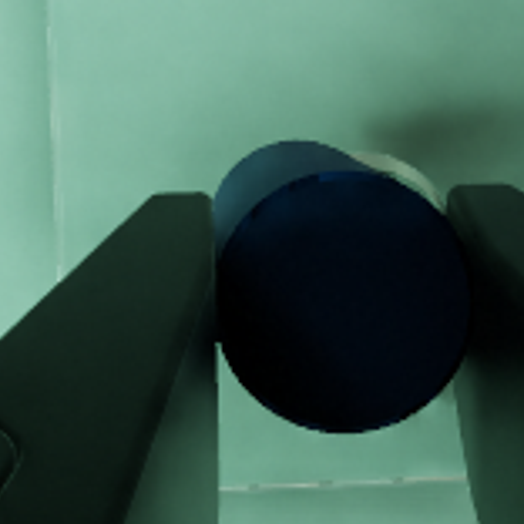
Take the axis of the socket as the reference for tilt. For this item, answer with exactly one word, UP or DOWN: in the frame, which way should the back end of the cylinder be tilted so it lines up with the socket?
UP

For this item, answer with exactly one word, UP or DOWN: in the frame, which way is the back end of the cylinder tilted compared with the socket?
DOWN

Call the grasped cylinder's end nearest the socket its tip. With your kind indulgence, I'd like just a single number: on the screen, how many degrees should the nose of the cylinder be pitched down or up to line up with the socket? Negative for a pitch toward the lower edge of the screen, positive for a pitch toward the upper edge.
-9°

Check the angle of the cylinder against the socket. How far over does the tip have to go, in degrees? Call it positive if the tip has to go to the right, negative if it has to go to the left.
+8°

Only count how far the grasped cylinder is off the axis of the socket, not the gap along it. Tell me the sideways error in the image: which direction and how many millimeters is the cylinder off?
Left, 5.4 mm
